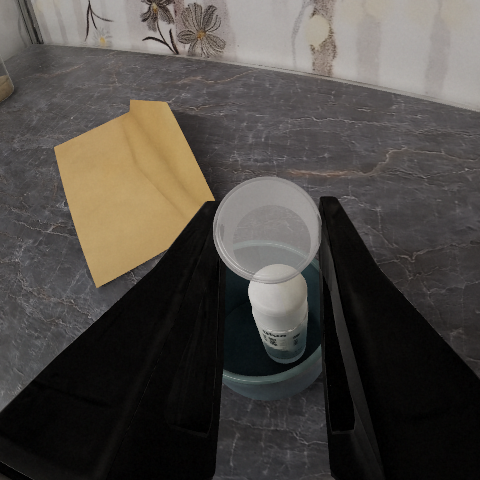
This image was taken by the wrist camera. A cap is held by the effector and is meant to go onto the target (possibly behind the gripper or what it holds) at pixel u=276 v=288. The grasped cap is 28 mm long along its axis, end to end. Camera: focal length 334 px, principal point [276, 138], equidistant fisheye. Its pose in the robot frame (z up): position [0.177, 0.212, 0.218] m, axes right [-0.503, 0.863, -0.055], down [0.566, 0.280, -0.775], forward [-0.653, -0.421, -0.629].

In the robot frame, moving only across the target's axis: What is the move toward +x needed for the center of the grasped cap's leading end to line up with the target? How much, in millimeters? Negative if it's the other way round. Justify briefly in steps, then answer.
Move to the right ≈ -0.3 mm, along [-0.60, 0.80, 0.00]
Move further from the camera ≈ -0.4 mm, along [-0.80, -0.60, 0.00]
x: -0.3 × -0.6 + -0.4 × -0.8 = 0.5 mm
Final answer: 0.5

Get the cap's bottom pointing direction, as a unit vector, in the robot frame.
[-0.36, -0.24, -0.90]

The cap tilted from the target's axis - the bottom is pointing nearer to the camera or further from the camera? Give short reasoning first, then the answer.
If it were straight, the cap would be seen about 33° from end-on
It's seen about 8° from end-on
Its top leans 33 - 8 = 25° nearer to the camera, so its bottom points further from the camera
Final answer: Further

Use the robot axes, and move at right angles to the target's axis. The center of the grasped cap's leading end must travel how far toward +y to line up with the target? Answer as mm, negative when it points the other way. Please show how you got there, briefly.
Move to the right ≈ -0.3 mm, along [-0.60, 0.80, 0.00]
Move further from the camera ≈ -0.4 mm, along [-0.80, -0.60, 0.00]
y: -0.3 × 0.8 + -0.4 × -0.6 = 0.0 mm
Final answer: 0.0

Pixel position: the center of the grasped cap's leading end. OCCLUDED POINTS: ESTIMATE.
[271, 242]

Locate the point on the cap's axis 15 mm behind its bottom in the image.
[269, 235]

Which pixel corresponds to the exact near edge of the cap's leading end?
[277, 283]

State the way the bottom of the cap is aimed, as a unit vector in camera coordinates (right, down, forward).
[0.03, 0.43, 0.90]

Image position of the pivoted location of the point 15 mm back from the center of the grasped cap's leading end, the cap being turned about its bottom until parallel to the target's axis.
[267, 213]

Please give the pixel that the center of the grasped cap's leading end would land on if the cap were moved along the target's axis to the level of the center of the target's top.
[277, 287]
